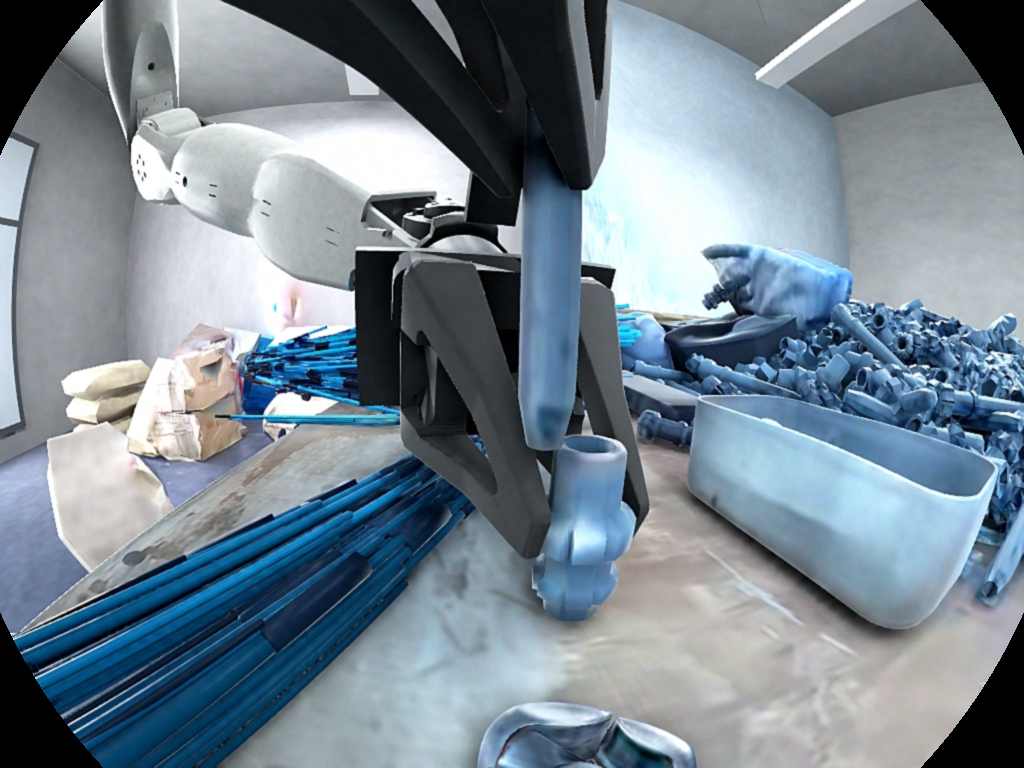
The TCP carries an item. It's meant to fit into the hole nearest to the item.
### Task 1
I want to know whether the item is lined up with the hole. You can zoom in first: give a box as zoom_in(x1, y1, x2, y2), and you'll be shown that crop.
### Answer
zoom_in(440, 260, 720, 540)
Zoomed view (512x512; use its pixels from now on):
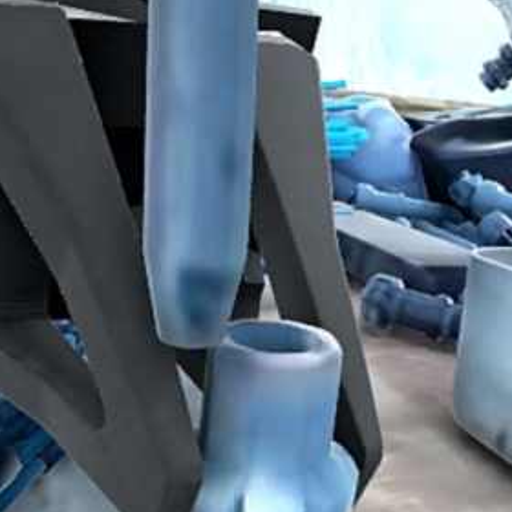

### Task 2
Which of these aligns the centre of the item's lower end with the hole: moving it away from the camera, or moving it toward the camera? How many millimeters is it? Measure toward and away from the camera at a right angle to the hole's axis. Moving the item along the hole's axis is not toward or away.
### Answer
5.9 mm away

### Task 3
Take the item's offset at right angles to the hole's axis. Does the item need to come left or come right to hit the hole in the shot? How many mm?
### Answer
Right, 9.0 mm

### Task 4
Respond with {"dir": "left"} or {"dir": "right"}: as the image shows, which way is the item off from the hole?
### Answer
{"dir": "left"}

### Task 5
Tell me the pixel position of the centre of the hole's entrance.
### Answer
(275, 338)

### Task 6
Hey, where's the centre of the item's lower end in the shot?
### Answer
(190, 337)

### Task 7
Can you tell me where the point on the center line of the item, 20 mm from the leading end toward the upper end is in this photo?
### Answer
(199, 141)

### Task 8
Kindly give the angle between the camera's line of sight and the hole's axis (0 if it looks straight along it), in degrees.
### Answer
72

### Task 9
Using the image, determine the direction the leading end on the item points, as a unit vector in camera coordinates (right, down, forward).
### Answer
[-0.03, 0.98, 0.18]

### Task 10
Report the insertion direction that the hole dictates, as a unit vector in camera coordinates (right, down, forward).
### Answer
[-0.03, 0.99, 0.16]

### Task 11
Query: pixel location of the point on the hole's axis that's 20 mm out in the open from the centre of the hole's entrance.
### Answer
(288, 156)

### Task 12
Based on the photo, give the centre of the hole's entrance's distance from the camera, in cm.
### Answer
7.9 cm

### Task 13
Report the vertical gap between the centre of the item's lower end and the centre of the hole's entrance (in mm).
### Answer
1.4

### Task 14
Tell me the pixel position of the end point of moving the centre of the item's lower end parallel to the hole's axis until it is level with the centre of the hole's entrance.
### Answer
(189, 349)

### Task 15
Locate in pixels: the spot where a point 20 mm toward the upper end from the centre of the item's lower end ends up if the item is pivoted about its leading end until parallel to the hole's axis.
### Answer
(200, 141)
